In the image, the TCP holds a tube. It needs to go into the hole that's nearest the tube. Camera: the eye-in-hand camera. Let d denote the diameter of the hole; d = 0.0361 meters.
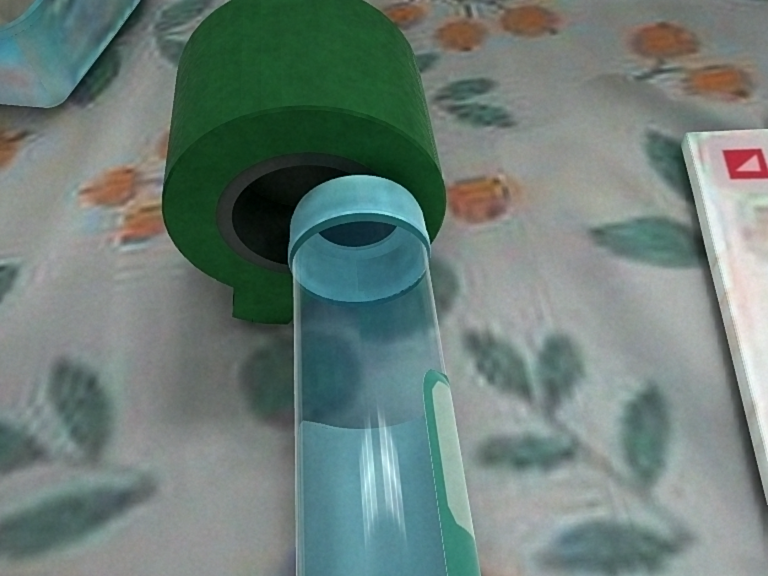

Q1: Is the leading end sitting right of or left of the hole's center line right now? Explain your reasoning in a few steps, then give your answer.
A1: Leading end at [356, 218], hole at [308, 220]
Gap along the axis ≈ 4.1 mm
Pushed straight in, it lands at [355, 206]
Its miss has a component of 48.3 px right
Scale that way ≈ 4.17 px/mm
Offset = 48.3 / 4.17 = 11.6 mm
Final answer: right

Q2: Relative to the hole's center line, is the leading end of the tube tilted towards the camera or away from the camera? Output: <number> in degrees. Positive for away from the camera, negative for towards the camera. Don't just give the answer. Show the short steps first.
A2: If it were straight, the tube would be seen about 48° from end-on
It's seen about 47° from end-on
Its rear end leans 48 - 47 = 1° towards the camera, so its leading end points away from the camera
Final answer: +1

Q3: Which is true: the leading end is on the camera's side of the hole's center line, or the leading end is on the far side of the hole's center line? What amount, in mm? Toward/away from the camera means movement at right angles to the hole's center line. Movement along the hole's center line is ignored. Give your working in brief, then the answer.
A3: Leading end at [356, 218], hole at [308, 220]
Gap along the axis ≈ 4.1 mm
Pushed straight in, it lands at [355, 206]
Its miss has a component of 10.8 px towards the camera
Scale that way ≈ 2.83 px/mm
Offset = 10.8 / 2.83 = 3.8 mm
Final answer: camera's side, 3.8 mm

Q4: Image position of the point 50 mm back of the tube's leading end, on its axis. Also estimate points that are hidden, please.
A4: [373, 411]

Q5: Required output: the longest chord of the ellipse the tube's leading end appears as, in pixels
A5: 128 px

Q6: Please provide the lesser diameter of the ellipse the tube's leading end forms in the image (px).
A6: 87 px

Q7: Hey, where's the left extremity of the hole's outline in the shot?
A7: [232, 225]

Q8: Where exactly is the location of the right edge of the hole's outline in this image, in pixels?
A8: [382, 214]

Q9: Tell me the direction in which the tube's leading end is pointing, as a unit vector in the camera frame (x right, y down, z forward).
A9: [-0.09, -0.80, 0.60]

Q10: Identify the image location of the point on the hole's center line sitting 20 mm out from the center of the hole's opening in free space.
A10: [311, 286]

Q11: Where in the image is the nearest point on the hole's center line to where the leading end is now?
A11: [308, 232]
